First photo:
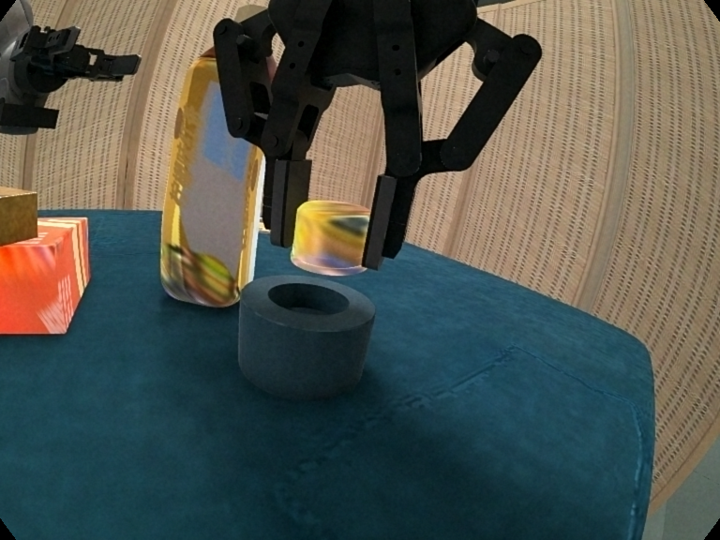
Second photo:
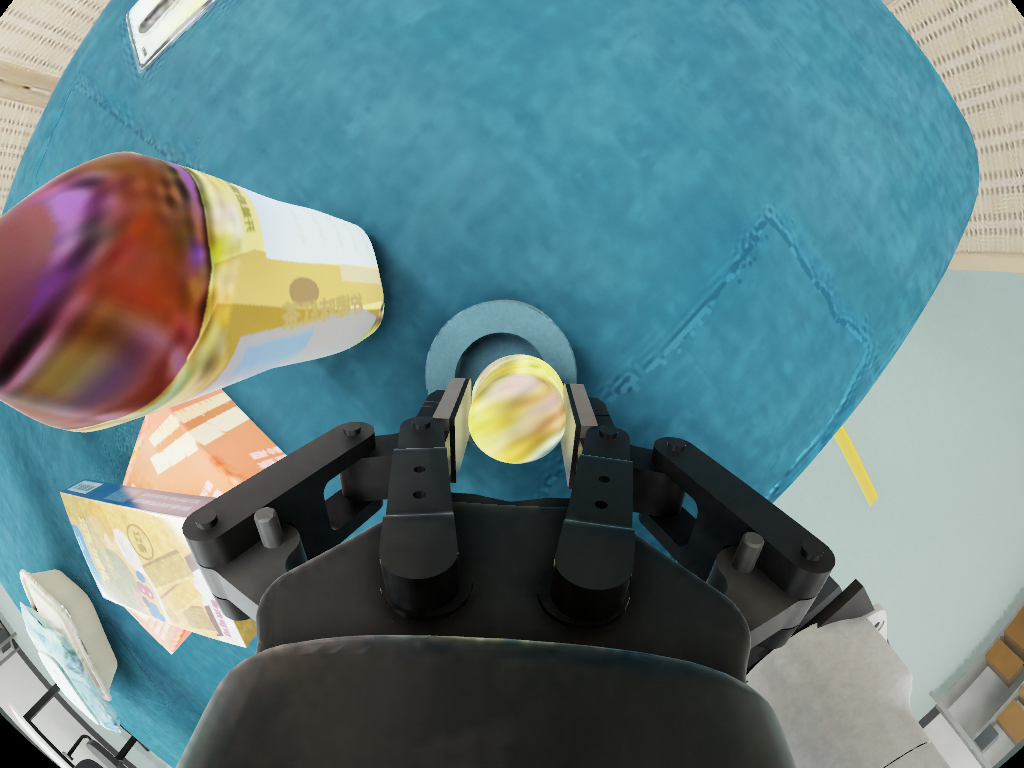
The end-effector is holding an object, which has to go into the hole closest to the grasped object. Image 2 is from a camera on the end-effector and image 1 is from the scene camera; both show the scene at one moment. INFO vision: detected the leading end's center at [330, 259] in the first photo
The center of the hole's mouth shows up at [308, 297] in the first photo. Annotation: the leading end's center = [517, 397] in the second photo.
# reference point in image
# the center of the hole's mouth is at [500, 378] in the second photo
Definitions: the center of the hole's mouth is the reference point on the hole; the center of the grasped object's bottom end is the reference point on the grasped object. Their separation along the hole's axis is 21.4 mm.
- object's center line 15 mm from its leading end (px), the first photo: [334, 227]
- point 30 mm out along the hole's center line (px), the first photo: [318, 236]
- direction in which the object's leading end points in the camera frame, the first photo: [-0.15, 0.90, 0.40]
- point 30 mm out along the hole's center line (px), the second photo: [495, 394]
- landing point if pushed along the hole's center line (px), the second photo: [518, 385]
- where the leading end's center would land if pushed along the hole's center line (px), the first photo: [322, 303]
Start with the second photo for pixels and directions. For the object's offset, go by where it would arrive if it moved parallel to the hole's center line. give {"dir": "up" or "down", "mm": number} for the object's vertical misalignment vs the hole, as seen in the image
{"dir": "down", "mm": 3.2}
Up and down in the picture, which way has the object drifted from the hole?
Down
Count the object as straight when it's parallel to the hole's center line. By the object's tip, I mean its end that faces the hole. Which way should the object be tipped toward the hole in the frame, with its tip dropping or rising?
dropping
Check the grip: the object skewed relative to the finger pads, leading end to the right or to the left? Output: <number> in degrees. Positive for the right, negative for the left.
0.5
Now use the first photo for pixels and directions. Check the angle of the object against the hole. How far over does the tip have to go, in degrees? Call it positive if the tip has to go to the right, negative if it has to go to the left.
-2.8°
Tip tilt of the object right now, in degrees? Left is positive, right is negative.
-2.8°
